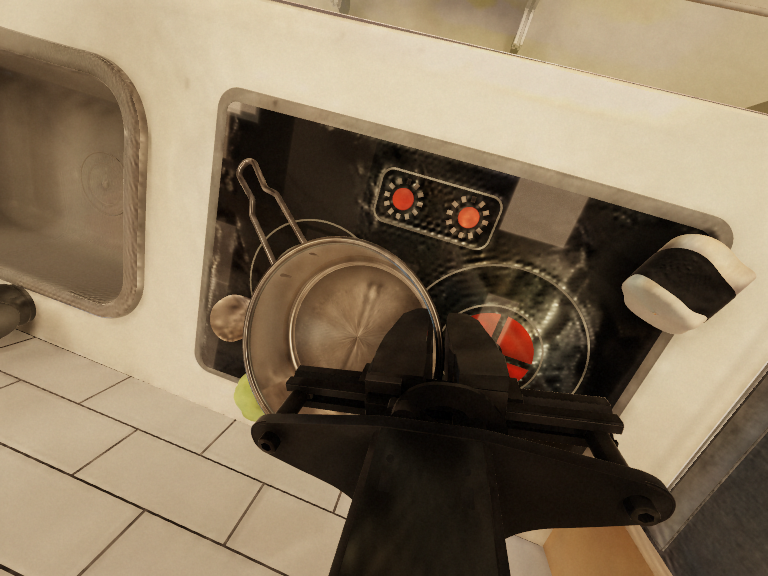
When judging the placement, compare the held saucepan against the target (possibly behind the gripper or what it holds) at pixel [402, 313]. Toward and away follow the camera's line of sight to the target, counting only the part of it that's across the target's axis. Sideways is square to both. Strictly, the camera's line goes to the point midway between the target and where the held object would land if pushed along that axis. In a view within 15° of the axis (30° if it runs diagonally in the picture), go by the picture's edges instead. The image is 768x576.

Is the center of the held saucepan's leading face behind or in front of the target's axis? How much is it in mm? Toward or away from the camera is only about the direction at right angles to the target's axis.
15.1 mm behind
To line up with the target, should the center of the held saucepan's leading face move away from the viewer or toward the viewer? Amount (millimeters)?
15.1 mm toward
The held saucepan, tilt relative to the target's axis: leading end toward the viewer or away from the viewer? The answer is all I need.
away
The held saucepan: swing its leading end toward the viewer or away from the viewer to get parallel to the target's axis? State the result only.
toward
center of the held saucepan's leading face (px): (358, 336)
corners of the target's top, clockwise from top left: (228, 95), (726, 233), (553, 502), (200, 364)
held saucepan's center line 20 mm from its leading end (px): (343, 342)
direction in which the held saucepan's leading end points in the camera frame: [0.27, 0.02, 0.96]
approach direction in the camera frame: [0.19, -0.24, 0.95]
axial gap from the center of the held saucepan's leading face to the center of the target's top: 24.3 mm
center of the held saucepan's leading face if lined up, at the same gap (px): (396, 328)
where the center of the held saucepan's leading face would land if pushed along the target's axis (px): (368, 321)
